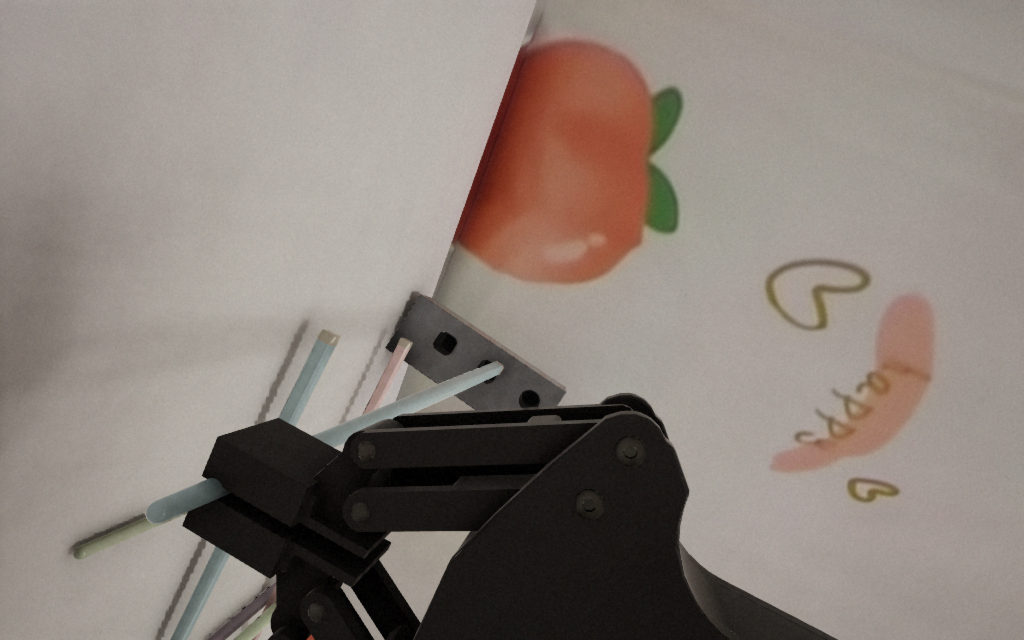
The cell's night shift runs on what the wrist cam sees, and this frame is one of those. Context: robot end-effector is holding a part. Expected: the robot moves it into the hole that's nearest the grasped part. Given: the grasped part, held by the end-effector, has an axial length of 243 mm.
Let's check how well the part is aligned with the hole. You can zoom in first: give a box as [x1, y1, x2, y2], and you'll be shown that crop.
[450, 320, 550, 420]
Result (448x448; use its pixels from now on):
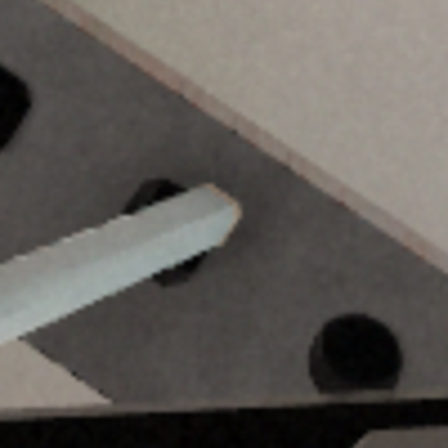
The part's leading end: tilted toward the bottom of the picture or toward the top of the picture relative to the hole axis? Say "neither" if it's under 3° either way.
neither
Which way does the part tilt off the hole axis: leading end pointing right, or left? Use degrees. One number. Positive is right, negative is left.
6.3
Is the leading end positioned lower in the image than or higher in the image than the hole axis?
higher
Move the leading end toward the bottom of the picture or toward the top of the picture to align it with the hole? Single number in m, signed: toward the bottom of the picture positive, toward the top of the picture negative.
0.0029
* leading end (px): (212, 213)
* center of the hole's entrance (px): (164, 232)
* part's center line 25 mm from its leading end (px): (167, 233)
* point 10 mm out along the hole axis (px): (154, 237)
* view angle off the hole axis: 8.3°
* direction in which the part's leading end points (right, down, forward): [0.19, -0.01, 0.98]
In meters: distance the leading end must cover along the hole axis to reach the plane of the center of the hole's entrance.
Can't tell exactly from nearly end-on: probably 0.0000 to 0.0170 m. A side view would help.
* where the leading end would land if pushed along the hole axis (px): (217, 211)
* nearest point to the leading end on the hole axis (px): (157, 235)
